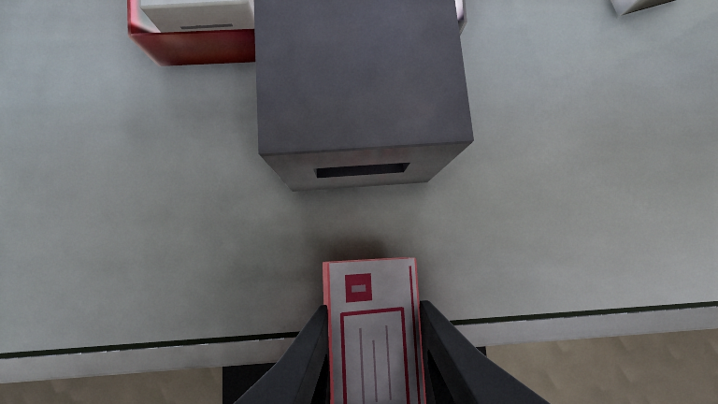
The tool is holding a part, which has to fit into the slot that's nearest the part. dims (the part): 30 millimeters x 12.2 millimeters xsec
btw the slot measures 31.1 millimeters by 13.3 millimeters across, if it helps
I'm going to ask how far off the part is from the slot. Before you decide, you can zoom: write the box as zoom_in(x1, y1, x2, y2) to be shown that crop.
zoom_in(170, 34, 540, 404)
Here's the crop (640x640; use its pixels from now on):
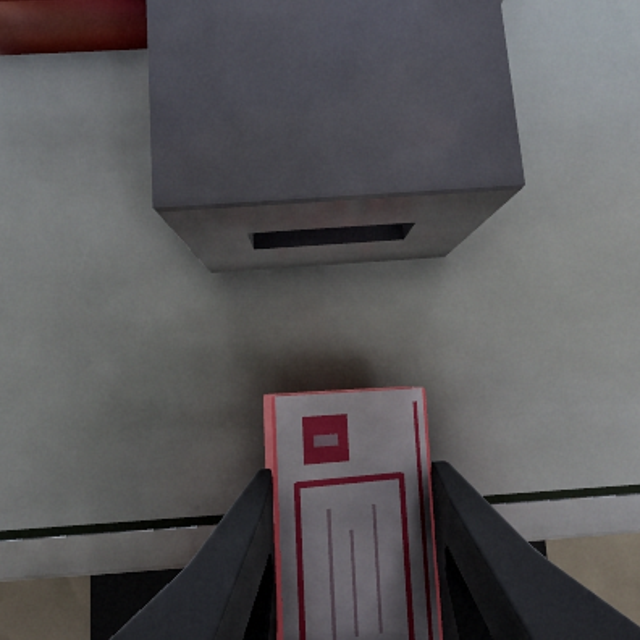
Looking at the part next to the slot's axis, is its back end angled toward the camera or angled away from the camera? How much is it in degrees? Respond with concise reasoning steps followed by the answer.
If it were straight, the part would be seen about 91° from end-on
It's seen about 92° from end-on
Its back end leans 92 - 91 = 1° away from the camera, so its leading end points toward the camera
Answer: Away, 1°
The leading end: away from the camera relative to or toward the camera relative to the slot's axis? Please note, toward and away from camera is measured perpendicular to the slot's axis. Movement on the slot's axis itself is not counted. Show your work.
Leading end at (342, 391), slot at (330, 236)
Gap along the axis ≈ 29.8 mm
Pushed straight in, it lands at (331, 244)
Its miss has a component of 7.4 px away from the camera
Scale that way ≈ 1.19 px/mm
Offset = 7.4 / 1.19 = 6.2 mm
Answer: Away
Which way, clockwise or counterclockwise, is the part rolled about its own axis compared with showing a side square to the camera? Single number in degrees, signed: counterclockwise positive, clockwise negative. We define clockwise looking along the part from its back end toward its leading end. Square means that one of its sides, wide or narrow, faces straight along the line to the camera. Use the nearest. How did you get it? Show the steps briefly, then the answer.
Across its leading end, its midline runs from (267, 395) to (413, 386)
Square to the camera, that would run from (267, 394) to (418, 387)
So it's rolled about 15° clockwise
Answer: -15
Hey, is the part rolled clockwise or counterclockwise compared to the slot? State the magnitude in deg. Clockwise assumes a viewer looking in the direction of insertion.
Clockwise, 11°
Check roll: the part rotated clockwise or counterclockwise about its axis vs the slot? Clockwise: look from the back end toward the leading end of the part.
Clockwise
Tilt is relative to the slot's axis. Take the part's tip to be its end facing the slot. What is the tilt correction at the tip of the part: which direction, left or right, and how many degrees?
Left, 2°
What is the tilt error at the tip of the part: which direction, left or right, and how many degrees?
Right, 2°
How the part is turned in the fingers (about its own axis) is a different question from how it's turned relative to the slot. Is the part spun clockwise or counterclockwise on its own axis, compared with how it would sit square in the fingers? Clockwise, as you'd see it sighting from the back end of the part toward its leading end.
Clockwise
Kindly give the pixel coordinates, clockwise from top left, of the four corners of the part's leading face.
(263, 394), (403, 386), (425, 387), (271, 396)
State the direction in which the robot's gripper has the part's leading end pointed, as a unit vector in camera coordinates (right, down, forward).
[-0.05, -0.99, 0.14]
